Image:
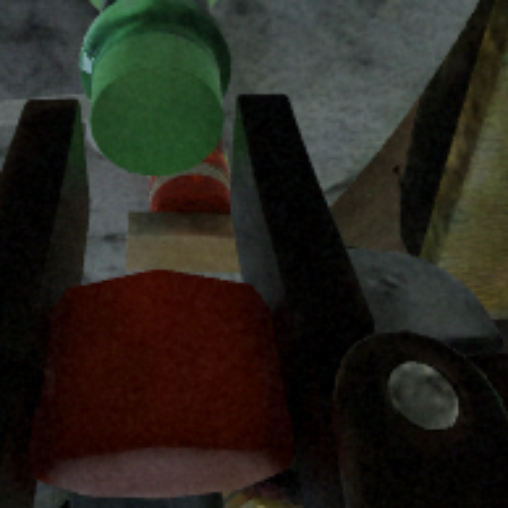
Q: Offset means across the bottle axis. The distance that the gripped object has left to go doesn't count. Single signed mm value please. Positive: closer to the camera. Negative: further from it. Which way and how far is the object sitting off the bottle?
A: 2
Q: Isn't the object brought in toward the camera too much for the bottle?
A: Yes
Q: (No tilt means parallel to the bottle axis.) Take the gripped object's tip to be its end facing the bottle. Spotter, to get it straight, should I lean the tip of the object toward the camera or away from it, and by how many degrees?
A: Away from the camera, 15°
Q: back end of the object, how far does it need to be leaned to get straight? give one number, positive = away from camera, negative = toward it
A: -15°
